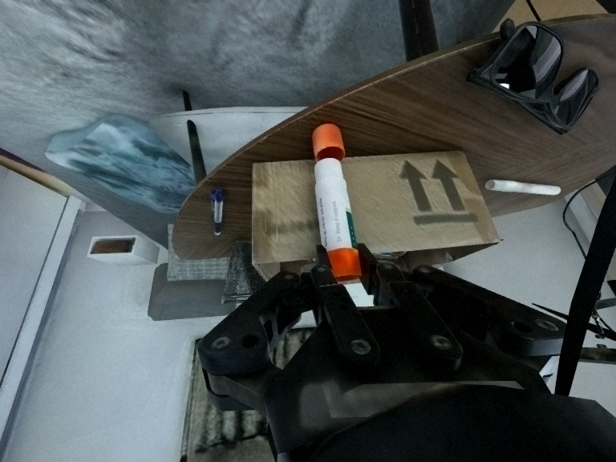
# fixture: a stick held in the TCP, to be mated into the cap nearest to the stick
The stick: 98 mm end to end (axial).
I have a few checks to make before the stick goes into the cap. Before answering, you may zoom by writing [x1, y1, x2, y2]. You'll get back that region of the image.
[280, 120, 420, 260]
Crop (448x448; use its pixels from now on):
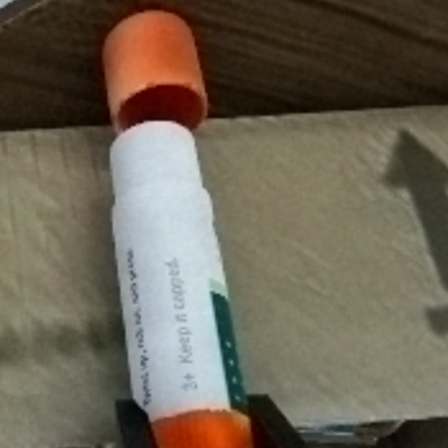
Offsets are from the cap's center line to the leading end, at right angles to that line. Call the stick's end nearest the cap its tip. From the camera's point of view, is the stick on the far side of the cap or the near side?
The far side
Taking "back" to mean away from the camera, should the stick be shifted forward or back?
forward
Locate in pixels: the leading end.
[152, 150]
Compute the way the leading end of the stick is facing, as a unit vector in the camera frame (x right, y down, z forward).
[-0.09, -0.92, 0.38]
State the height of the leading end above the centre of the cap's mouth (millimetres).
6.2 mm
